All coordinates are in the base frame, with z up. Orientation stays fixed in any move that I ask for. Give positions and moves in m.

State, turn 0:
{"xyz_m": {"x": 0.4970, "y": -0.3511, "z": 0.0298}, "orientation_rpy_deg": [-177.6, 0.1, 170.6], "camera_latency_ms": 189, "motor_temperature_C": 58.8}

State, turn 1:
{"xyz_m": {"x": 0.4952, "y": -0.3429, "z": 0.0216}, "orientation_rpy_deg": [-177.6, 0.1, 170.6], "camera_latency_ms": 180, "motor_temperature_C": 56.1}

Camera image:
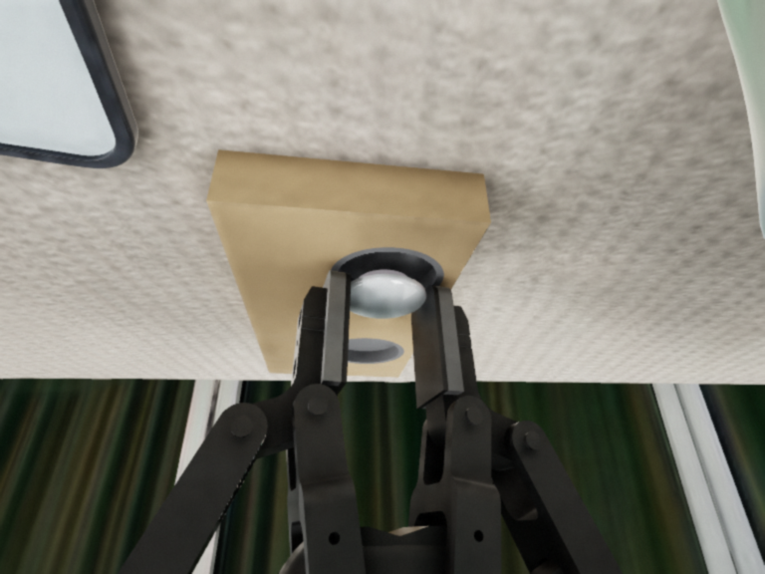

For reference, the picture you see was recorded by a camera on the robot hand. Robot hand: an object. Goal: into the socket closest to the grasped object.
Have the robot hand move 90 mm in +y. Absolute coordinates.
{"x": 0.4952, "y": -0.2529, "z": 0.0216}

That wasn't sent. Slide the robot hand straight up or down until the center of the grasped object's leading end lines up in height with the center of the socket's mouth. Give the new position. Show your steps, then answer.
Now at {"x": 0.4952, "y": -0.3429, "z": 0.0216}
Move by {"x": 0.0000, "y": 0.0000, "z": -0.0005}
x: 0.4952 + 0.0000 = 0.4952
y: -0.3429 + 0.0000 = -0.3429
z: 0.0216 - 0.0005 = 0.0211
Final answer: {"x": 0.4952, "y": -0.3429, "z": 0.0211}

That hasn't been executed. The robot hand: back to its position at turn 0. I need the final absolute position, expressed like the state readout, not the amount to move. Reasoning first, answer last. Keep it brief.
Now at {"x": 0.4952, "y": -0.3429, "z": 0.0216}
Move by {"x": 0.0018, "y": -0.0082, "z": 0.0082}
x: 0.4952 + 0.0018 = 0.4970
y: -0.3429 - 0.0082 = -0.3511
z: 0.0216 + 0.0082 = 0.0298
Final answer: {"x": 0.4970, "y": -0.3511, "z": 0.0298}
